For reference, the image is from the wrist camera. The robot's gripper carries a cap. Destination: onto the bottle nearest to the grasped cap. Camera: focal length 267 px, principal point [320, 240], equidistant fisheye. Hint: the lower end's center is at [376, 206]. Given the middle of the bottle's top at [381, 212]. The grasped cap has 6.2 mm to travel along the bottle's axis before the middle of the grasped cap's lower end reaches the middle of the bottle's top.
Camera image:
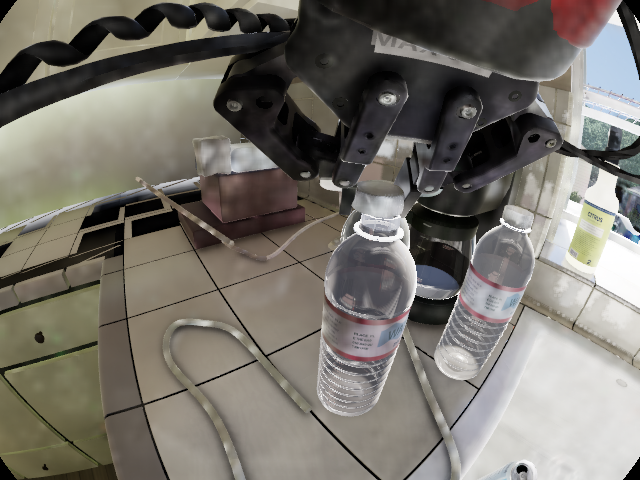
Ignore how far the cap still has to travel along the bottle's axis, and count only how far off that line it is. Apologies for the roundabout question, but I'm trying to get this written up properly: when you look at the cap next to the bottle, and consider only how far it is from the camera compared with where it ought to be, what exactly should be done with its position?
Move it farther from the camera

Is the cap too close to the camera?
Yes.

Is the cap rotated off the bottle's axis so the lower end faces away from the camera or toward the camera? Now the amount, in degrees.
4 deg away
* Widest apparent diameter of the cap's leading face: 52 px
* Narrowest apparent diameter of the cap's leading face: 20 px
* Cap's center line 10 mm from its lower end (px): [379, 189]
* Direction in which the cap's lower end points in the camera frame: [-0.03, 0.86, 0.50]
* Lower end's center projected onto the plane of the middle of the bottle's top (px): [375, 216]
